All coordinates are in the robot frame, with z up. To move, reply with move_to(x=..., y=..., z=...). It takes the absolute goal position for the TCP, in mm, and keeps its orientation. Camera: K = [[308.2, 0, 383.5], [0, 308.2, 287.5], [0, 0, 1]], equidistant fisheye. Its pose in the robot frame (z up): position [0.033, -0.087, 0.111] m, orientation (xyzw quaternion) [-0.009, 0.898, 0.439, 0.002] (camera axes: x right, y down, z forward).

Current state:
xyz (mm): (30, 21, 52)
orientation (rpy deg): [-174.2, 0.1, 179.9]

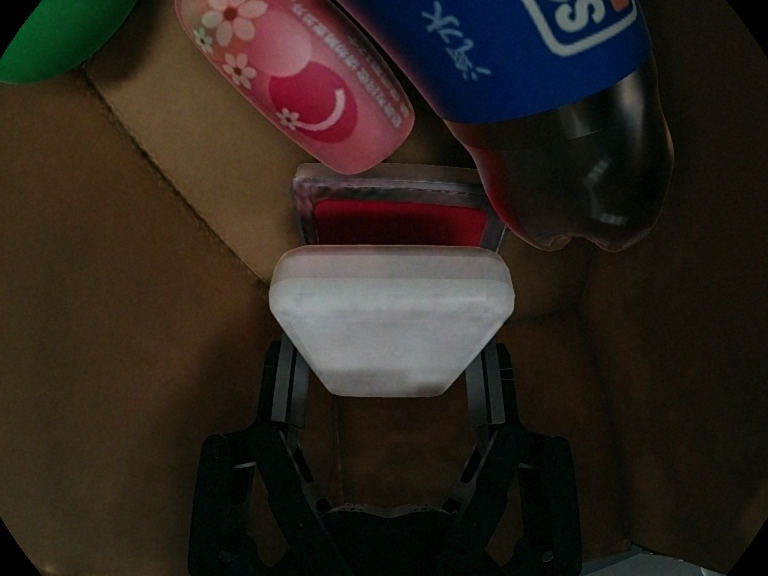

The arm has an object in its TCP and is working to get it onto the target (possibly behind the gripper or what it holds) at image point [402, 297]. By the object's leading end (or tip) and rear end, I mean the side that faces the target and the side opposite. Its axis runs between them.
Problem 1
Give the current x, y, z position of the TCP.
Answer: (30, 21, 52)
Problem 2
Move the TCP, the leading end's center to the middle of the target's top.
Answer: move_to(x=23, y=33, z=30)
